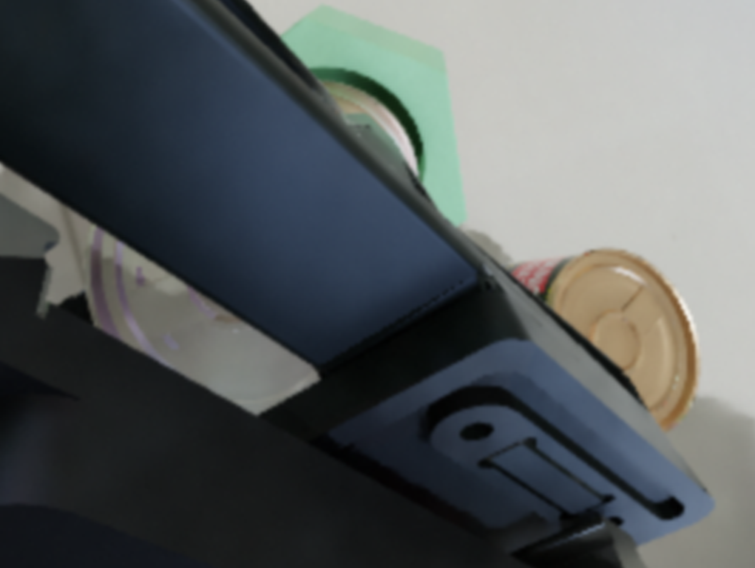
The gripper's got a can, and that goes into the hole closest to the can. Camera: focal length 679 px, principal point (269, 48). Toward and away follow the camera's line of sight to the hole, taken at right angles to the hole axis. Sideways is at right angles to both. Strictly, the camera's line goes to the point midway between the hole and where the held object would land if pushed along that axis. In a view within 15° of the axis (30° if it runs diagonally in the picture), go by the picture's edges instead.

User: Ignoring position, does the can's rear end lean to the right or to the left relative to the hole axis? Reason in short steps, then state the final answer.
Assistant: Leading end at (323, 172)
10 mm back along its center line: (315, 182)
If it were straight, that would be at (318, 185)
The difference has a component of 4.4 px to the left
At about 3.69 px/mm, that's 4.4 / 3.69 = 1.2 mm
Its rear end leans asin(1.2 / 10) = 7° that way, so its leading end points to the right
=> left
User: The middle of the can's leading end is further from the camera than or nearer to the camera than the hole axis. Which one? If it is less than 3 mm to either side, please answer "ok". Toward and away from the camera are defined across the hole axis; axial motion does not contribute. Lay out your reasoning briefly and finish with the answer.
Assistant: Leading end at (323, 172), hole at (327, 160)
Gap along the axis ≈ 12.6 mm
Pushed straight in, it lands at (329, 159)
Its miss has a component of 1.7 px nearer to the camera
Scale that way ≈ 3.09 px/mm
Offset = 1.7 / 3.09 = 0.6 mm
=> ok
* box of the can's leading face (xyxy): [237, 80, 418, 263]
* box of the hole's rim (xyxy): [236, 67, 424, 249]
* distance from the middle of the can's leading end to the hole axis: 0.7 mm
